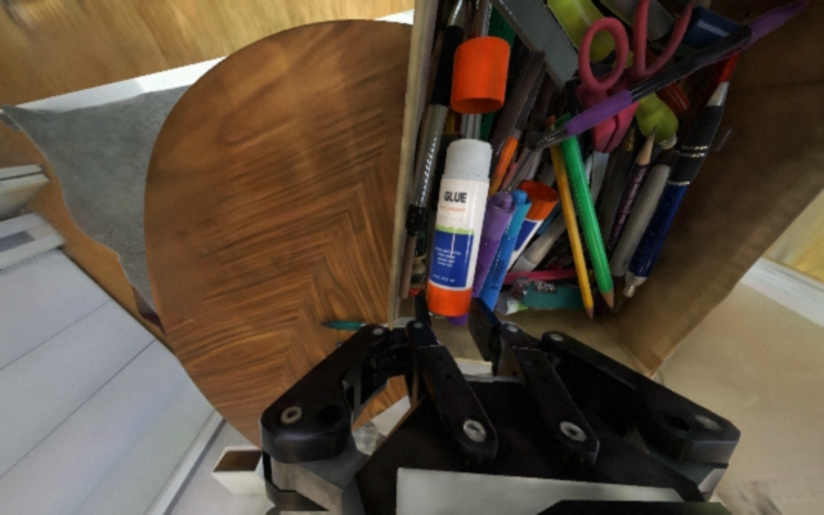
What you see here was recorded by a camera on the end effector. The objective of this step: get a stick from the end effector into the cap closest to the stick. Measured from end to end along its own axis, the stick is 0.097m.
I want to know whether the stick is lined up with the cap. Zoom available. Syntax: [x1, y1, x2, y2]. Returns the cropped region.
[360, 40, 610, 290]
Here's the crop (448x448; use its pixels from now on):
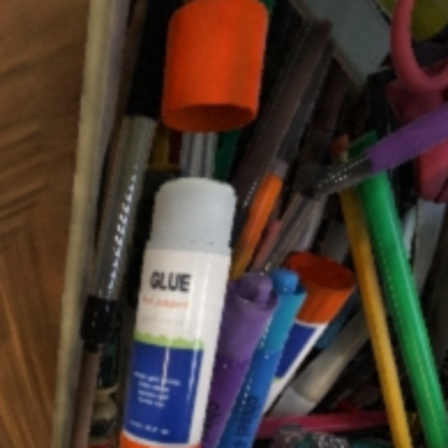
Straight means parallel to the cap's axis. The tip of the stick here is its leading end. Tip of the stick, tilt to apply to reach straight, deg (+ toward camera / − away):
3°
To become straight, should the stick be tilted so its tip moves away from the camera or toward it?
It should be tilted so its tip moves toward the camera.
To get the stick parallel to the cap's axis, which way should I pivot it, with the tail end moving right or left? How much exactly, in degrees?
3° right
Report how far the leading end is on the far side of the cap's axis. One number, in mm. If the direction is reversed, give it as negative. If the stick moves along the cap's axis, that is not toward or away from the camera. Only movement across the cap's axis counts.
-2.5
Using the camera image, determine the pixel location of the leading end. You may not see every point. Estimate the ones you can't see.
[197, 186]
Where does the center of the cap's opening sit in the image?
[207, 119]
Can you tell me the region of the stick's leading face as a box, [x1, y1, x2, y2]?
[160, 176, 234, 195]
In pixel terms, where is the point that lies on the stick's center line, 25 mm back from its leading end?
[186, 271]
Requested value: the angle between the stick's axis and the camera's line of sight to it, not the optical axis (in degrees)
77
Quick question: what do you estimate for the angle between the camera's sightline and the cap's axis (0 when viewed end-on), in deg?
73
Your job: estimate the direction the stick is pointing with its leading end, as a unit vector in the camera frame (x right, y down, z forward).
[0.09, -0.98, -0.20]
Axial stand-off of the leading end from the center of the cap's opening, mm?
19.0 mm
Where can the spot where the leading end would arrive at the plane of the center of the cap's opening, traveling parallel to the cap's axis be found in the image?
[202, 116]
